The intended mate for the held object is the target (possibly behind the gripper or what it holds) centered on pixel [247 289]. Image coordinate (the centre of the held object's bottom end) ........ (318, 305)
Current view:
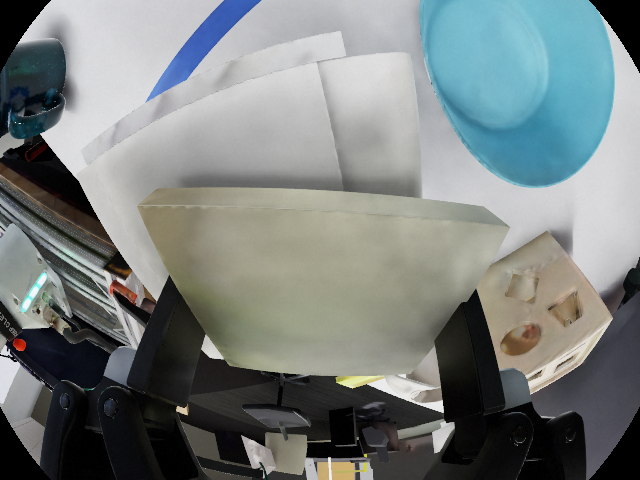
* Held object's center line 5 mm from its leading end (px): (318, 318)
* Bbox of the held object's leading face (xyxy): [156, 187, 488, 355]
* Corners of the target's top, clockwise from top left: (88, 162), (318, 59), (371, 360), (232, 364)
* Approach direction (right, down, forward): [0.04, -0.60, 0.80]
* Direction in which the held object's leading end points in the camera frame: [0.03, -0.64, 0.77]
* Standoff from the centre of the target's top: 3.7 mm
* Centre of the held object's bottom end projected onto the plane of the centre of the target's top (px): (319, 296)
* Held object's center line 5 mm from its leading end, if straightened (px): (318, 318)
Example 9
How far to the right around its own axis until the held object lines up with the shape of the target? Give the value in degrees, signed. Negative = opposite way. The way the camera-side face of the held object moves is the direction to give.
-13
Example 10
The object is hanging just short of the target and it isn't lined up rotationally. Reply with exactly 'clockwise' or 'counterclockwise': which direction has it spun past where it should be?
clockwise
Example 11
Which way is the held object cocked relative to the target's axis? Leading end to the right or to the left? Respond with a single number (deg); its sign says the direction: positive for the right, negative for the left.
-1
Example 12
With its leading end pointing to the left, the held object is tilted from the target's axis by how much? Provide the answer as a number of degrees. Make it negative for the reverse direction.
+1
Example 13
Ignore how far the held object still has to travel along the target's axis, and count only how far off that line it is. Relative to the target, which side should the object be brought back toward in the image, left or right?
Left
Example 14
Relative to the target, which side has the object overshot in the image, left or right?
Right
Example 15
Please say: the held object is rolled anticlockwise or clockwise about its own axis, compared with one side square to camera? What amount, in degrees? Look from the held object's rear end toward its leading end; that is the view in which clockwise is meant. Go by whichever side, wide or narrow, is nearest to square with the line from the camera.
Anticlockwise, 1°
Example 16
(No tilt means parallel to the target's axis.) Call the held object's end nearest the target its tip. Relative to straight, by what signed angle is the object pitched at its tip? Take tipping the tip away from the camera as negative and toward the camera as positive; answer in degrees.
+3°
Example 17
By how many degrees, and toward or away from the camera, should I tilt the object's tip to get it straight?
3 degrees, away from the camera.
